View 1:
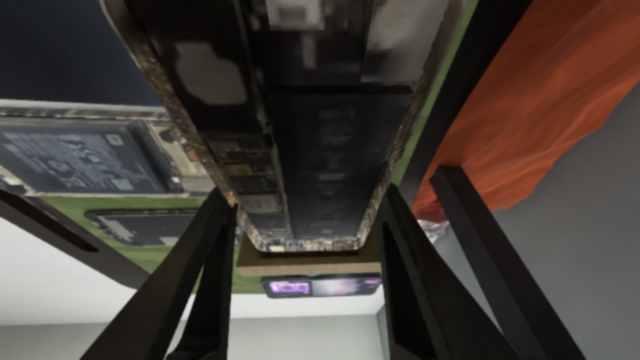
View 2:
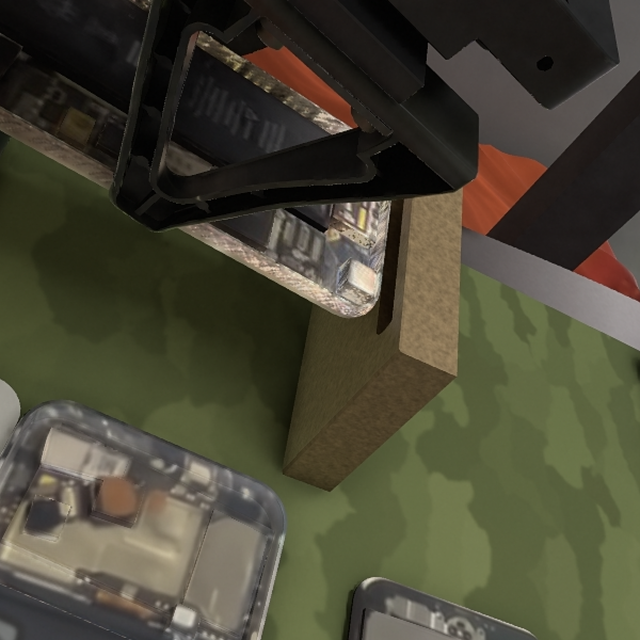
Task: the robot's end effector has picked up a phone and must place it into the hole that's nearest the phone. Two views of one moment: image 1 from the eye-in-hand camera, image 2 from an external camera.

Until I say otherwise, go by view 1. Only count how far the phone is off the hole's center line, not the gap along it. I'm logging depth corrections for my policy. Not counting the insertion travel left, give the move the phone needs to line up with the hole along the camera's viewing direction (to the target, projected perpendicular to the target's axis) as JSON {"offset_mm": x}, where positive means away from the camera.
{"offset_mm": -1.6}
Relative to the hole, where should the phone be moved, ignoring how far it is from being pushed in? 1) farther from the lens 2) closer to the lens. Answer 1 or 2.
2
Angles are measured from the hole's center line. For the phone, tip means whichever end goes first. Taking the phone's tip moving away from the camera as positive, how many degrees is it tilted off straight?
7°
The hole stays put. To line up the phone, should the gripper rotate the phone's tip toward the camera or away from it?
Rotate the tip 7° toward the camera.
